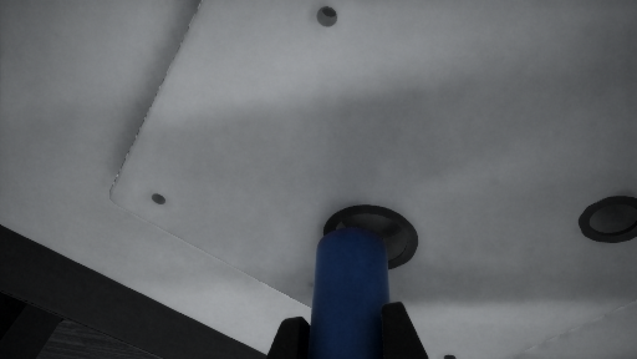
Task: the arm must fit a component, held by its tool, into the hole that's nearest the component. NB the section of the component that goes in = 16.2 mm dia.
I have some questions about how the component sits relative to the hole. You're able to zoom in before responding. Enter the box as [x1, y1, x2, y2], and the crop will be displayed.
[230, 149, 440, 359]
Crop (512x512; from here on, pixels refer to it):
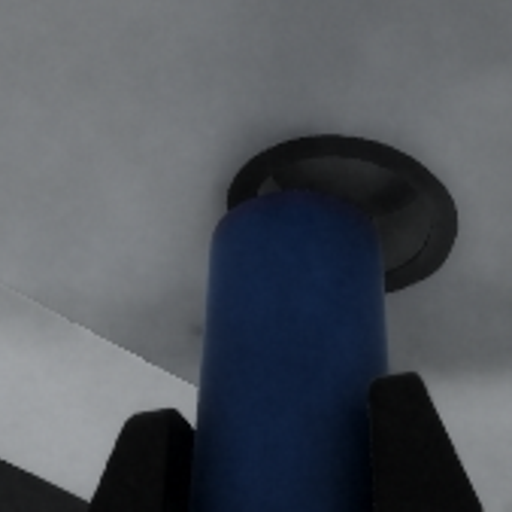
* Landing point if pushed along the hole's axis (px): [297, 229]
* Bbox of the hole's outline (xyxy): [252, 157, 430, 279]
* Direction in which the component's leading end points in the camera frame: [0.04, -0.64, 0.77]
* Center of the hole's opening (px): [340, 221]
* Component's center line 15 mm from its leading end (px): [296, 380]
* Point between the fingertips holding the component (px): [272, 419]

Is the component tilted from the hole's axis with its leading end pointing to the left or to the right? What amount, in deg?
7° left
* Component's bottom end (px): [295, 246]

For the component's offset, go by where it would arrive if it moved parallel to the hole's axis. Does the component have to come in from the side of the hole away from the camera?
Yes
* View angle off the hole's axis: 48°

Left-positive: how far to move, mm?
-3.9 mm
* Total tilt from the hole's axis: 7°
